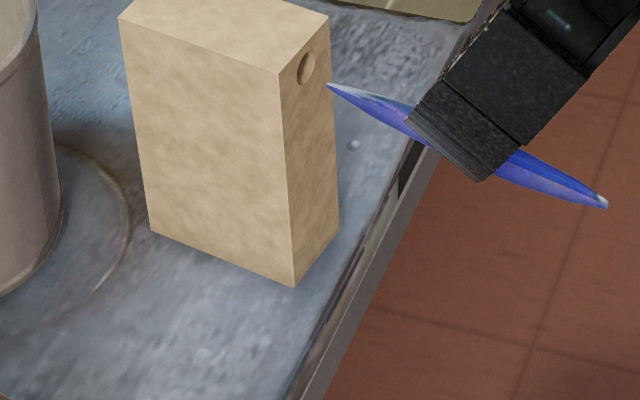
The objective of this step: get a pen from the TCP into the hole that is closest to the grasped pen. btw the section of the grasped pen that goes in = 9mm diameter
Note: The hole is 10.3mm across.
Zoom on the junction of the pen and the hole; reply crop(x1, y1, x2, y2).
crop(280, 10, 460, 190)
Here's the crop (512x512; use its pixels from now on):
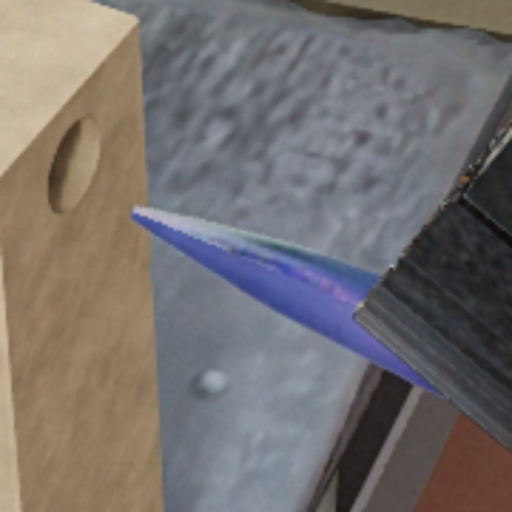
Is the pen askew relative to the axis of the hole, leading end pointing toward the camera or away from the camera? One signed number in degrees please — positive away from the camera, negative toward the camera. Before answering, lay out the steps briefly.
Leading end at (132, 211)
20 mm back along its center line: (312, 289)
If it were straight, that would be at (310, 274)
The difference has a component of 8.5 px away from the camera
At about 3.76 px/mm, that's 8.5 / 3.76 = 2.3 mm
Its back end leans asin(2.3 / 20) = 7° that way, so its leading end points toward the camera
Answer: -7
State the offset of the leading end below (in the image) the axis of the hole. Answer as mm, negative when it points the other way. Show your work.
Leading end at (132, 211), hole at (74, 164)
Gap along the axis ≈ 6.9 mm
Pushed straight in, it lands at (72, 190)
Its miss has a component of 24.8 px down in the image
Scale that way ≈ 10.1 px/mm
Offset = 24.8 / 10.1 = 2.5 mm
Answer: 2.5
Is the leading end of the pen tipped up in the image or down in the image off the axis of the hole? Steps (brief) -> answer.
Leading end at (132, 211)
20 mm back along its center line: (312, 289)
If it were straight, that would be at (310, 274)
The difference has a component of 13.4 px down in the image
At about 10.27 px/mm, that's 13.4 / 10.27 = 1.3 mm
Its back end leans asin(1.3 / 20) = 4° that way, so its leading end points up in the image
Answer: up
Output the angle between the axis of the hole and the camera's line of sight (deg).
66 degrees
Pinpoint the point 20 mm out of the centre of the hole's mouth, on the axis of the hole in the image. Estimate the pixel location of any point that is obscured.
(250, 226)
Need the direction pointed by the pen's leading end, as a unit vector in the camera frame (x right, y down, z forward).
[-0.88, -0.40, 0.27]
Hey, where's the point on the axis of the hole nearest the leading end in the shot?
(134, 186)
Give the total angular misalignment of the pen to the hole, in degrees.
8 degrees
